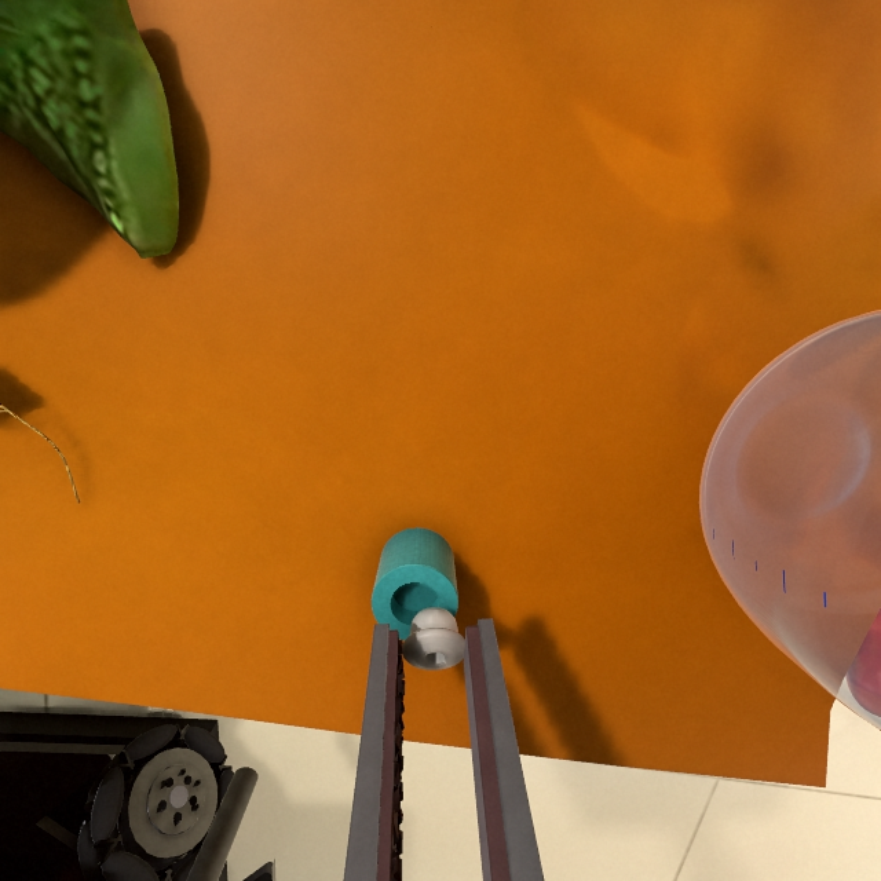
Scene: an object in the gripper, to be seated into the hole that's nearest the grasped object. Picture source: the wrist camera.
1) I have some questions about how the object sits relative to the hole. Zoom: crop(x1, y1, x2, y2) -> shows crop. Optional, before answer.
crop(360, 550, 500, 690)
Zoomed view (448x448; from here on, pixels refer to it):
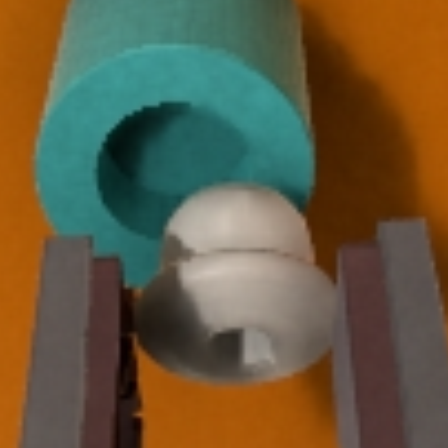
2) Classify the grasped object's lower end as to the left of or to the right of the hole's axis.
right
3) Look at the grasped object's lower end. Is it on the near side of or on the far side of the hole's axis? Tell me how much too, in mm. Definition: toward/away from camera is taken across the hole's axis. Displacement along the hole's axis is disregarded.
far side, 3 mm
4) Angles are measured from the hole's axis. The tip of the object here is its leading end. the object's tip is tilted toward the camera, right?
yes
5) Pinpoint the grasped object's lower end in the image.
(235, 216)
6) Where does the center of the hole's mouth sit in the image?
(174, 173)
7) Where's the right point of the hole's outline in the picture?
(254, 174)
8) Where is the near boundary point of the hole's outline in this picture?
(175, 102)
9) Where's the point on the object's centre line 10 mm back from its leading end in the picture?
(238, 328)
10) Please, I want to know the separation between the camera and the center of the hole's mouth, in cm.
13.0 cm
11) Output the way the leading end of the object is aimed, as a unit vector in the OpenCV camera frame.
[-0.04, -0.57, 0.82]
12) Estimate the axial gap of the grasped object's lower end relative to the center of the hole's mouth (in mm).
2 mm
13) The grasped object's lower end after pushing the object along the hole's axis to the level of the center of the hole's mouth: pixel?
(234, 199)
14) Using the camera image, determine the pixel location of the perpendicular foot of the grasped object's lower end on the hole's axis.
(173, 190)
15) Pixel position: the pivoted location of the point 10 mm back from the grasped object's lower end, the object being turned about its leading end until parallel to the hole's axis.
(236, 296)
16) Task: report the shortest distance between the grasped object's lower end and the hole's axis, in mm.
6 mm
